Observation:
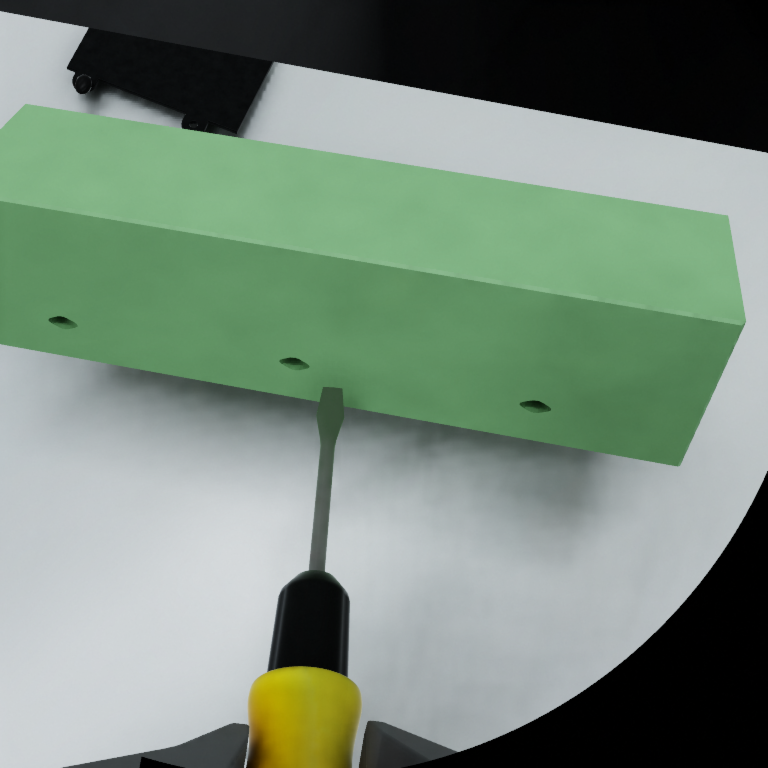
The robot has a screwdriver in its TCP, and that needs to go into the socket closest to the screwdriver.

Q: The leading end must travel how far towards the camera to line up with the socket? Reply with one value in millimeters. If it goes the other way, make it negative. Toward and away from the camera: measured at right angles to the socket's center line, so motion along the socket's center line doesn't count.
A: -4.6
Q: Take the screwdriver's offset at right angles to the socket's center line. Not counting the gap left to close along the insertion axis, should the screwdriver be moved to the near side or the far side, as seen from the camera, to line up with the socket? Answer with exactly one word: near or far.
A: far
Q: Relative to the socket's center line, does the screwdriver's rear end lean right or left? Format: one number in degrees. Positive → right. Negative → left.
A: 9
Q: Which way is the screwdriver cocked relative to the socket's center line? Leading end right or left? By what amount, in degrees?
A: 9° left
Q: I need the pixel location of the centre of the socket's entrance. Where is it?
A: (294, 363)
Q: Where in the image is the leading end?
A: (332, 388)
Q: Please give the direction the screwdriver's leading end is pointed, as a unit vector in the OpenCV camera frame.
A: [0.02, -0.71, 0.71]
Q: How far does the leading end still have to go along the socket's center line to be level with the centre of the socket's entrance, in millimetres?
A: 7.6 mm
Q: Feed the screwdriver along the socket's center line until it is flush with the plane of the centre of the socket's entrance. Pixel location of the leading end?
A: (340, 363)
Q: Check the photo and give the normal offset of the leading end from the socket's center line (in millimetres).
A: 10.2
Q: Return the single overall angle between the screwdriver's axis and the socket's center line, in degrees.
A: 9
